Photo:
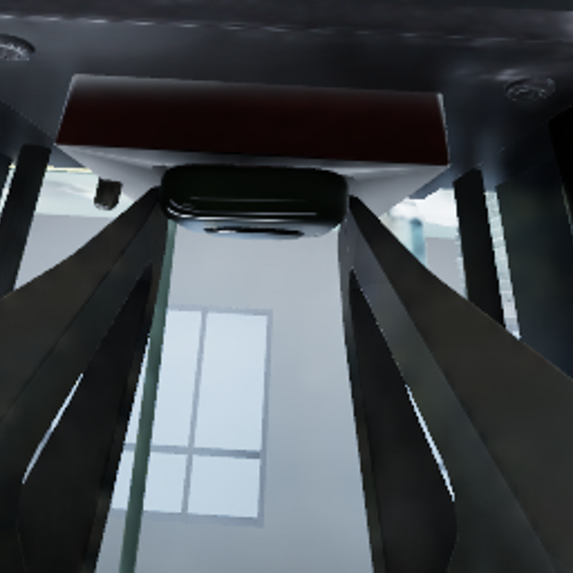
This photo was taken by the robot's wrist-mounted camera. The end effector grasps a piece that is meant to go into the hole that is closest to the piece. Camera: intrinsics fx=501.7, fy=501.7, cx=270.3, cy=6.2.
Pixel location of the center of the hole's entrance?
[254, 190]
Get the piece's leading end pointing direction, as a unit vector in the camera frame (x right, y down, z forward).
[0.03, -0.88, 0.48]
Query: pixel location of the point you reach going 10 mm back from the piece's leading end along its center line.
[254, 229]
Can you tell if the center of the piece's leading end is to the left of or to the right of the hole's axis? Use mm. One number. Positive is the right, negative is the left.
0.3
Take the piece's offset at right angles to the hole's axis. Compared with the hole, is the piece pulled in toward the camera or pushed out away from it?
Pulled in
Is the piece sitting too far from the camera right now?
No
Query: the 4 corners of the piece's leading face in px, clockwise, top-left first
[156, 160], [352, 167], [328, 199], [188, 193]
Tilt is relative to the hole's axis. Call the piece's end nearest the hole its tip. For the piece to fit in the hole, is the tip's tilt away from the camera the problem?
No
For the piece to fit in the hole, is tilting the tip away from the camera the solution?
Yes
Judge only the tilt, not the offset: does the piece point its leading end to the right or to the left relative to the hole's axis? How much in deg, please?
Left, 1 deg
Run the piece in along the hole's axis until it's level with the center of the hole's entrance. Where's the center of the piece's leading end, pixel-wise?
[256, 177]
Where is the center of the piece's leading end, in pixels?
[256, 182]
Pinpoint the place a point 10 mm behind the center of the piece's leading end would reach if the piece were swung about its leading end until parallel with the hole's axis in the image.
[253, 229]
